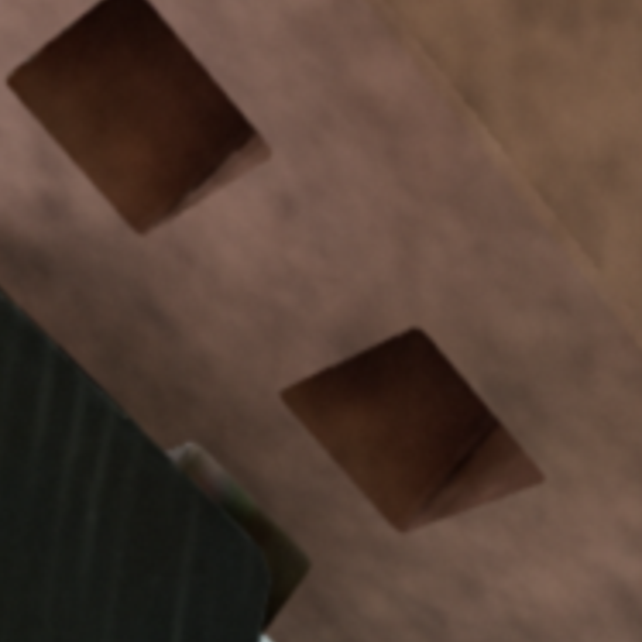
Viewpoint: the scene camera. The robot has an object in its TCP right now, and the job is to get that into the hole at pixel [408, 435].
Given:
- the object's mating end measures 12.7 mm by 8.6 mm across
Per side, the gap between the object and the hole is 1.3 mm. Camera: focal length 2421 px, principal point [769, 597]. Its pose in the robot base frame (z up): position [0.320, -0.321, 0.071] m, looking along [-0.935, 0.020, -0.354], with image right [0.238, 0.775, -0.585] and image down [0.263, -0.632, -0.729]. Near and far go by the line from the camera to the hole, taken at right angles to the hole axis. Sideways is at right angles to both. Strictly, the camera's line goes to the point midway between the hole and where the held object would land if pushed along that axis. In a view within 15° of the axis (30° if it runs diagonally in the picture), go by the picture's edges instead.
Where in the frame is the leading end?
[197, 519]

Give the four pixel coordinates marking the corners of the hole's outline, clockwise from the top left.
[275, 392], [419, 324], [549, 480], [399, 534]

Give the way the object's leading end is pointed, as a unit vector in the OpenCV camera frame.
[0.43, -0.72, 0.55]

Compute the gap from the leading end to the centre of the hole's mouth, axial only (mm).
16.3

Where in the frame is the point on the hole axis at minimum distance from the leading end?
[234, 629]

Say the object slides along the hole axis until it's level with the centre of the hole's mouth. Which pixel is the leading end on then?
[381, 325]

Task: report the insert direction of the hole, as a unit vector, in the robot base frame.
[-0.60, 0.80, 0.00]

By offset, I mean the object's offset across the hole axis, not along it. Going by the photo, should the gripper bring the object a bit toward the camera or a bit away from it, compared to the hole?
A bit away from the camera, 6.3 mm.

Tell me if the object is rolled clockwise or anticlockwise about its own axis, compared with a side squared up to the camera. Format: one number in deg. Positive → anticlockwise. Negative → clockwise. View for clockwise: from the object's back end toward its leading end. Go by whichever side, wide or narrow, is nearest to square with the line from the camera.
-17

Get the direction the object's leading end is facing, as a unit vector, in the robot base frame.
[-0.60, 0.79, 0.08]

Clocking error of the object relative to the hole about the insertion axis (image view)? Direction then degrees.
CW 3 deg

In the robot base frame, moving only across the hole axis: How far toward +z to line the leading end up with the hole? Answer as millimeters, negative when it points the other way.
-6.5
